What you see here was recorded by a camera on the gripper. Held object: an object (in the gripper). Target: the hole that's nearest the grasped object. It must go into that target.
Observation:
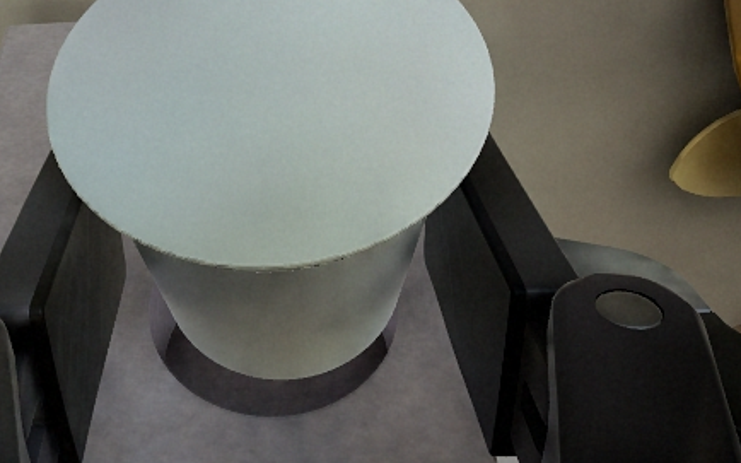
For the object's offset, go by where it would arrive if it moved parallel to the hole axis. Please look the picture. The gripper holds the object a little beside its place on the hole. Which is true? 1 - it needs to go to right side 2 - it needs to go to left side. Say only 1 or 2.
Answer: 2

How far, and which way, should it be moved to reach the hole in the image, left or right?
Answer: 1.8 mm left

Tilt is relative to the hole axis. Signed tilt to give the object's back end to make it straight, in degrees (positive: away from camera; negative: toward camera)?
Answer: +6°

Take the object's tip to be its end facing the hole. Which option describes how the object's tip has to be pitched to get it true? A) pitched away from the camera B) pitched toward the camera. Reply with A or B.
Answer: B
